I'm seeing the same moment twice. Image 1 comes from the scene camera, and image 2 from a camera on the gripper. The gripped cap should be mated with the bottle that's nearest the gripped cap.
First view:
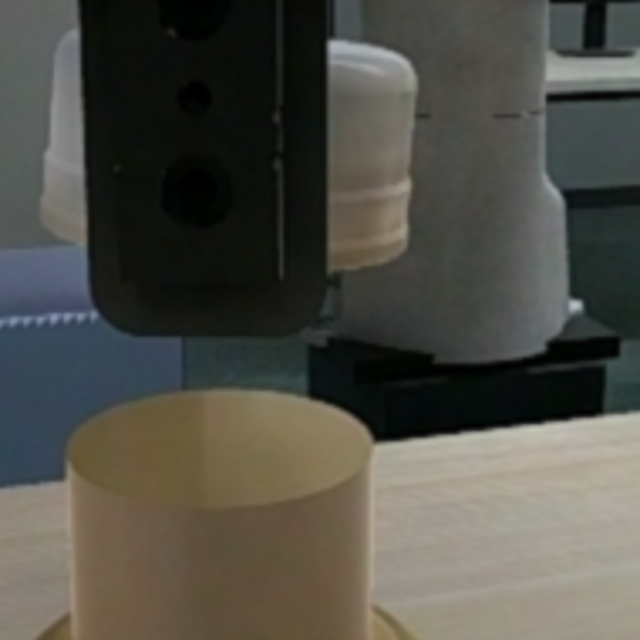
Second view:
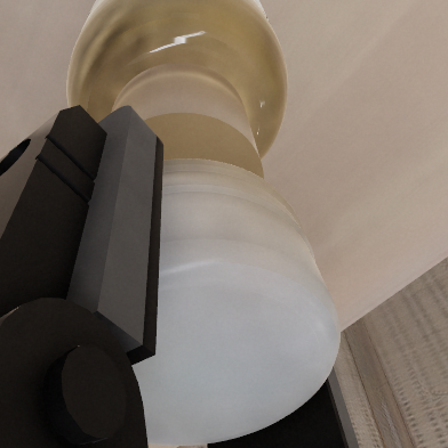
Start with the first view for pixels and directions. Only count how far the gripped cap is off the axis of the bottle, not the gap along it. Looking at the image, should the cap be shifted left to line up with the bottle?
Yes
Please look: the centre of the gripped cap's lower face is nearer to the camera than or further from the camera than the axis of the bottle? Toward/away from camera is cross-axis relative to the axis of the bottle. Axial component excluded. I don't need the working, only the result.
further
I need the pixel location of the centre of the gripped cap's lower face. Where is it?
x=224, y=227
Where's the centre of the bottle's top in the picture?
x=220, y=441
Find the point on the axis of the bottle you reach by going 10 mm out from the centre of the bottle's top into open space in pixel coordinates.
x=219, y=358
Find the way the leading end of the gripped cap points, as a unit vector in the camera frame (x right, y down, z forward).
[-0.08, 0.98, 0.18]
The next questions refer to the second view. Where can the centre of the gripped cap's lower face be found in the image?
x=180, y=266
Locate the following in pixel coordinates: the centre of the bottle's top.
x=180, y=188
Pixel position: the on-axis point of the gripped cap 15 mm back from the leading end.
x=189, y=337
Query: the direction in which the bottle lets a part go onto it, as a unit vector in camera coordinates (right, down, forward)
[0.00, -0.63, 0.78]
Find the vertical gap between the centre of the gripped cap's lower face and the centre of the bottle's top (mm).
24.8
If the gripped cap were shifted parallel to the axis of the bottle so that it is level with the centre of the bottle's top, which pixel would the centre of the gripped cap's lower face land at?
x=178, y=181
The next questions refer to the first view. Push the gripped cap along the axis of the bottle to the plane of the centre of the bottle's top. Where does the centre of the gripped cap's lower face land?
x=226, y=435
